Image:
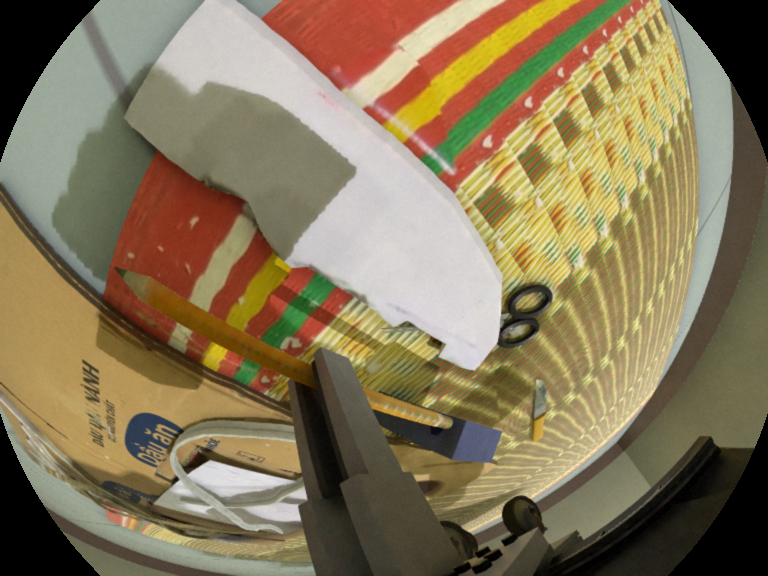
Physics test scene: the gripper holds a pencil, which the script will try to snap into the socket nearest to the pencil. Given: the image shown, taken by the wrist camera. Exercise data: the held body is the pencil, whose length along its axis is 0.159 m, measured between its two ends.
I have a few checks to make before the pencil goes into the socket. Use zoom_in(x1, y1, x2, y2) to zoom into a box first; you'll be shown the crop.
zoom_in(410, 370, 510, 470)
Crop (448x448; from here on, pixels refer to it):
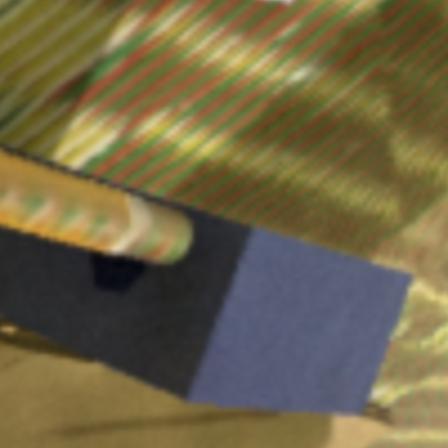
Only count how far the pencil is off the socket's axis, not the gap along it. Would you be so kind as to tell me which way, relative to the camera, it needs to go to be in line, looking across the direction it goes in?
Away from the camera
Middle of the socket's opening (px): (118,261)
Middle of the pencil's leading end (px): (172,238)
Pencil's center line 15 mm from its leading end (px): (99,217)
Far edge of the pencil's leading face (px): (150,232)
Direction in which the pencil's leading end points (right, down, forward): [0.70, 0.49, 0.52]
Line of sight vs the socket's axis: 37 degrees
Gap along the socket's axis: 2.7 mm
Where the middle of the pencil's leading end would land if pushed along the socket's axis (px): (183,241)
